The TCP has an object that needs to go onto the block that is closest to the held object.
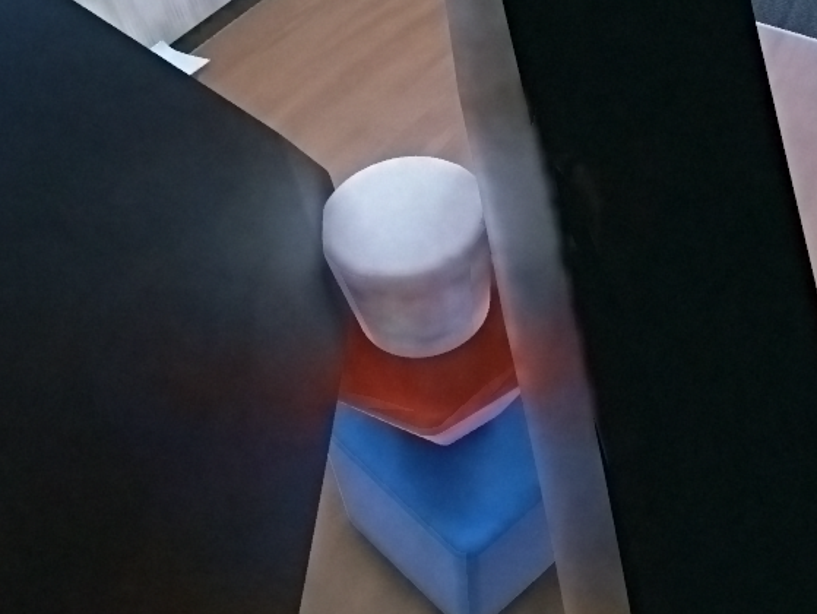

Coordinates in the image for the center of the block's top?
[476, 406]

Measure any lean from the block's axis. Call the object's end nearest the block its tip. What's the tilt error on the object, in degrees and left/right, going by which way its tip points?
4° right

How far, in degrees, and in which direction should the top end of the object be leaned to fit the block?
4° to the right

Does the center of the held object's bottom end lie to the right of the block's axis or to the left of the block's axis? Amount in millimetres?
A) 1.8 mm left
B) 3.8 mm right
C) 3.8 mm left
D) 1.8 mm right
C

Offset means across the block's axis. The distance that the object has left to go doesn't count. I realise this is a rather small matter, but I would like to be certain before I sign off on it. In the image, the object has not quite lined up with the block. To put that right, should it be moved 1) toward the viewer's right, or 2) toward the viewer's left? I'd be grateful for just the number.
1

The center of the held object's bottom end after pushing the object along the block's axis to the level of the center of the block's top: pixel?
[445, 398]

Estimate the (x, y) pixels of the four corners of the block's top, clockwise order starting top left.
[310, 412], [480, 281], [641, 394], [466, 561]

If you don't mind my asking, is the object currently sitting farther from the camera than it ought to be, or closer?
farther

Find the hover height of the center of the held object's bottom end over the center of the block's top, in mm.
1.2

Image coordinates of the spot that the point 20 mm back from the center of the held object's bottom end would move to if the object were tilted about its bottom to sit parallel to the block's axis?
[434, 288]
